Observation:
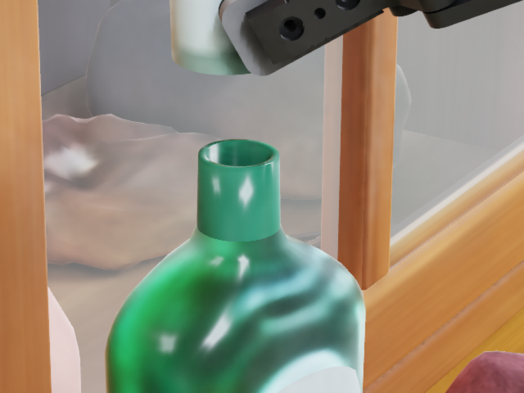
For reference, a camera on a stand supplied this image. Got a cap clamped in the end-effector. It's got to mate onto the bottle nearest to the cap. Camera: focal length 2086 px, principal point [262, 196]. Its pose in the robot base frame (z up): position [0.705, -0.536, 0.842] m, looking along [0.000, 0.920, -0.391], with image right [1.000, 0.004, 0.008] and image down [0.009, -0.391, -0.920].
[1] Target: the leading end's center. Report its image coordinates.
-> [230, 54]
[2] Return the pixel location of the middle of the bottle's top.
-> [238, 153]
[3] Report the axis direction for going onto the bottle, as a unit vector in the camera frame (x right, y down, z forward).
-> [-0.01, 0.92, 0.39]
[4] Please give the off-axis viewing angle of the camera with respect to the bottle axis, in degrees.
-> 68
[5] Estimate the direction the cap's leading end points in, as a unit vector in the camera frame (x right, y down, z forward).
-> [0.02, 0.91, 0.41]
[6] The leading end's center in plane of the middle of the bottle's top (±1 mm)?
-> no
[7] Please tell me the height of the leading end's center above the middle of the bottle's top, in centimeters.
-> 2.8
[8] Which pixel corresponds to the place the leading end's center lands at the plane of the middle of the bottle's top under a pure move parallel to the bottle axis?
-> [230, 153]
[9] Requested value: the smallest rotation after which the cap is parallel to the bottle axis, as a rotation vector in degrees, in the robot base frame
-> [-1, 1, 0]
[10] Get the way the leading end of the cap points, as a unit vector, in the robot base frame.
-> [0.03, 0.02, -1.00]
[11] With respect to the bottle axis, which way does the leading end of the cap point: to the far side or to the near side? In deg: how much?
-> 1° to the far side
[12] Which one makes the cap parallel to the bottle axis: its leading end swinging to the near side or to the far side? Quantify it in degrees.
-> 1° to the near side
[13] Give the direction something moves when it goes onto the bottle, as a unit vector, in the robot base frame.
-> [0.00, 0.00, -1.00]
